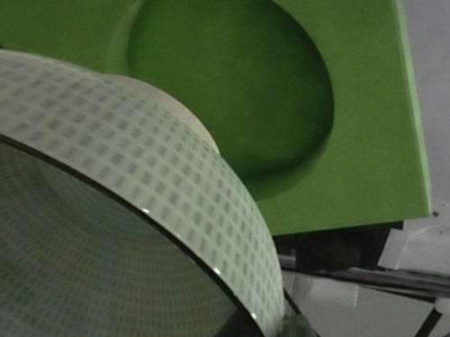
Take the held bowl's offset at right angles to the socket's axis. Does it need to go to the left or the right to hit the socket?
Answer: right

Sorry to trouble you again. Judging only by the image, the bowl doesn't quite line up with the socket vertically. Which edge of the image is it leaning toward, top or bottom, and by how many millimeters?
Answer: Top, 10.4 mm

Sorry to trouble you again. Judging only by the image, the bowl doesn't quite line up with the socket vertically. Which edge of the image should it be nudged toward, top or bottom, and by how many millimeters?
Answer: Bottom, 10.4 mm

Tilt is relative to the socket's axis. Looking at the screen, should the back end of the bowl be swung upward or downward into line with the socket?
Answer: upward

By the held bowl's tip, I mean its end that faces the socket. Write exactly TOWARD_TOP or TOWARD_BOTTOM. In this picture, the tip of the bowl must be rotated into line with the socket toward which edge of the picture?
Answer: TOWARD_BOTTOM

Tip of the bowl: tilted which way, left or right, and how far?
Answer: 7° to the right
